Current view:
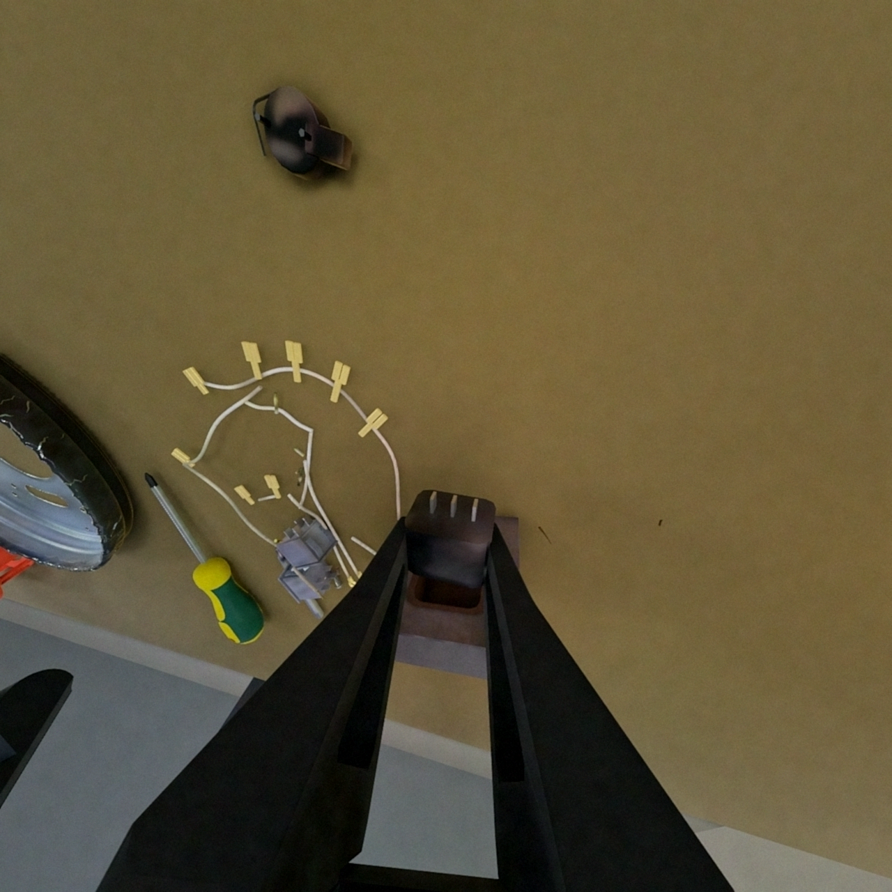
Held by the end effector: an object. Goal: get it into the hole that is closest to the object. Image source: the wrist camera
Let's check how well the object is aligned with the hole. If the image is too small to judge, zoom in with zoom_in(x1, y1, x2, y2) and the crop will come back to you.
zoom_in(300, 420, 610, 730)
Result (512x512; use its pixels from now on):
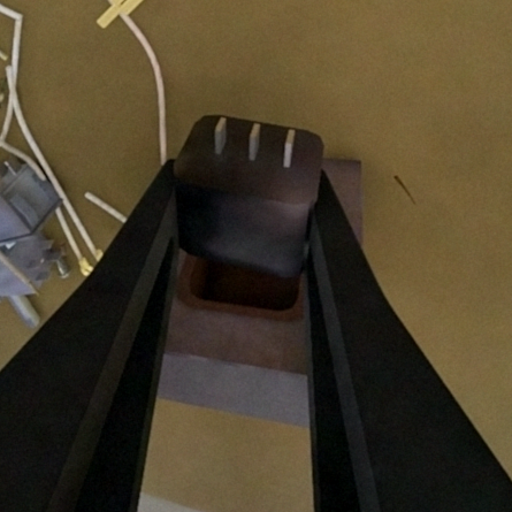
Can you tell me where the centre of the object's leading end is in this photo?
(248, 225)
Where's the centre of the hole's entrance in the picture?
(247, 265)
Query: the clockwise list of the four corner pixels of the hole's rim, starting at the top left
(206, 225), (304, 237), (296, 313), (184, 296)
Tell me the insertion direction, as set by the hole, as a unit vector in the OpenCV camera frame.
[0.08, 0.86, 0.50]
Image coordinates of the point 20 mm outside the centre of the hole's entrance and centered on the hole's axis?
(241, 218)
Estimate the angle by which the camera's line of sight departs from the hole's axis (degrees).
35
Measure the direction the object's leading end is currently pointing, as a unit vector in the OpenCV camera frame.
[-0.02, 0.87, 0.50]
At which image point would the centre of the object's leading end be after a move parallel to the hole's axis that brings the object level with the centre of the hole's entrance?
(258, 317)
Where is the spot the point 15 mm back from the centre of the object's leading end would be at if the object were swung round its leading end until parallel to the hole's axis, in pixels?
(243, 176)
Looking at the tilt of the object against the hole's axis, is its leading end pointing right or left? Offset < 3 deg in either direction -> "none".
left
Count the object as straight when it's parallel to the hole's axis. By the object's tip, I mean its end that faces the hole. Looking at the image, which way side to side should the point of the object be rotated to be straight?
Right
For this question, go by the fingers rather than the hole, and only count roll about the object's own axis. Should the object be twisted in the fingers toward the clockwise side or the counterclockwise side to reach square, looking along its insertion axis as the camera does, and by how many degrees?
the counterclockwise side, 11 degrees
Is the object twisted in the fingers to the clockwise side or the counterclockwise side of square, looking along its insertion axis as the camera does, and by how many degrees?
the clockwise side, 11 degrees
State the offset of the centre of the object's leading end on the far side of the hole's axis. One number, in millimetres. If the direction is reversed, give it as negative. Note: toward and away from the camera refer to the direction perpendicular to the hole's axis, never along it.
-15
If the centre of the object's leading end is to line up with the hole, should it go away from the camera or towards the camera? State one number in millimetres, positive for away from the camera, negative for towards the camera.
15
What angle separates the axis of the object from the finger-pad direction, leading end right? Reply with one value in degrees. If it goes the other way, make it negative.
0
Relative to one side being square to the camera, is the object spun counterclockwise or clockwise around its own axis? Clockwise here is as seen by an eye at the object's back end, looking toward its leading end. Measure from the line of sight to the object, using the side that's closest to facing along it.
clockwise
